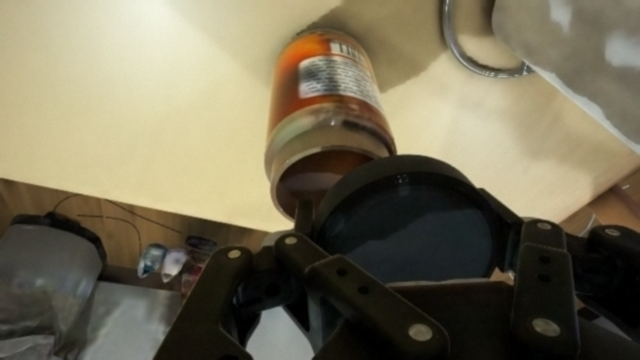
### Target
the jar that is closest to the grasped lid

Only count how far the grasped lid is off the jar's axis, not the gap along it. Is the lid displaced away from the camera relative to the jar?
No
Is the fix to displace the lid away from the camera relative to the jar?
Yes
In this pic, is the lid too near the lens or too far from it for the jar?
Too near
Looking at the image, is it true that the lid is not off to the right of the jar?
No
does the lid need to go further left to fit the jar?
yes
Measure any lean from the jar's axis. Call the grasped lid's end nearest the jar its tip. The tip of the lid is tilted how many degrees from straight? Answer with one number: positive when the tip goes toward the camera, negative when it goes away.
-20°
